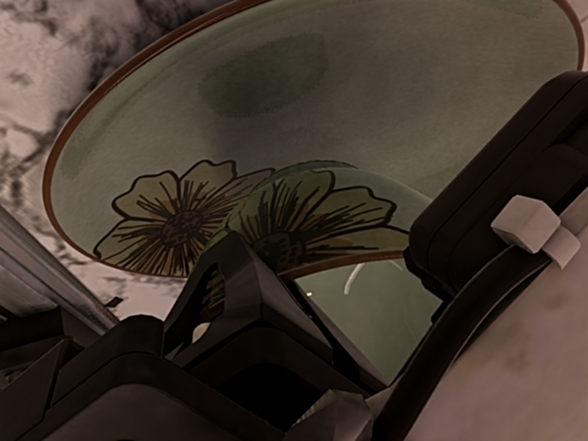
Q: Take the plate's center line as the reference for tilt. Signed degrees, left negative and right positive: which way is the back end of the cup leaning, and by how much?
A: -3.0°
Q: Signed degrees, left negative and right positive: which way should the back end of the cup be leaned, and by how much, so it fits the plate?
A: +3.0°
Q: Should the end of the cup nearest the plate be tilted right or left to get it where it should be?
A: left
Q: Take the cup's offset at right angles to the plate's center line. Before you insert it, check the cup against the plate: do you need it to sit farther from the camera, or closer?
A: Closer
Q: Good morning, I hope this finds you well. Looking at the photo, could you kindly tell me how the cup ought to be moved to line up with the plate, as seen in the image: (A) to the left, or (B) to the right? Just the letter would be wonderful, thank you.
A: B
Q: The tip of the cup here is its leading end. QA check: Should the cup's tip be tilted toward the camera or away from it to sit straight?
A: The tip should be tilted 12.0° toward the camera.
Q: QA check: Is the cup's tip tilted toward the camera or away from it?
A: The tip is tilted 12.0° away from the camera.
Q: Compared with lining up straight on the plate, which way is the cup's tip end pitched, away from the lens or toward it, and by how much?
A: Away from the lens, 12.0°
